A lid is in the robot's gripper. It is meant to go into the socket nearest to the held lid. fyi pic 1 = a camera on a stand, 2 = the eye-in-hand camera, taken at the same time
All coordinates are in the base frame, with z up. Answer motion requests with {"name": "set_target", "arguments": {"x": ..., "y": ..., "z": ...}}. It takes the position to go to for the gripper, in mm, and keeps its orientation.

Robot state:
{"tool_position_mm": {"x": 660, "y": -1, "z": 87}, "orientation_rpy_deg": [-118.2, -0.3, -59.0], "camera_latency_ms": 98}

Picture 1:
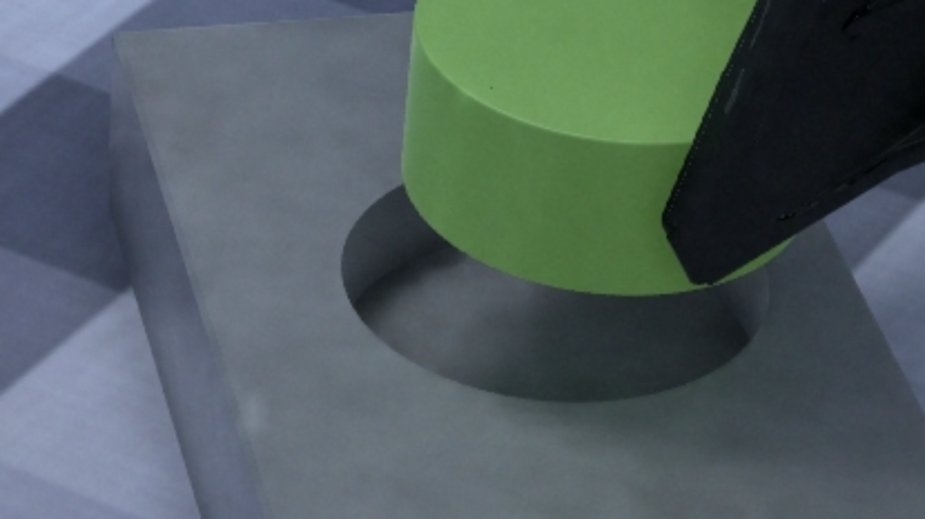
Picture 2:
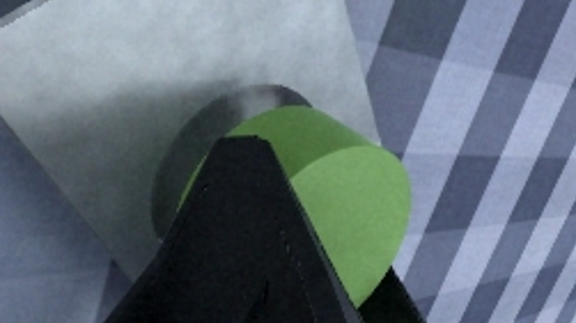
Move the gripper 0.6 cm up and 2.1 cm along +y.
{"name": "set_target", "arguments": {"x": 660, "y": 20, "z": 93}}
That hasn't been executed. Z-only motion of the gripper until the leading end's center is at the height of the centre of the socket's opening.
{"name": "set_target", "arguments": {"x": 660, "y": -1, "z": 69}}
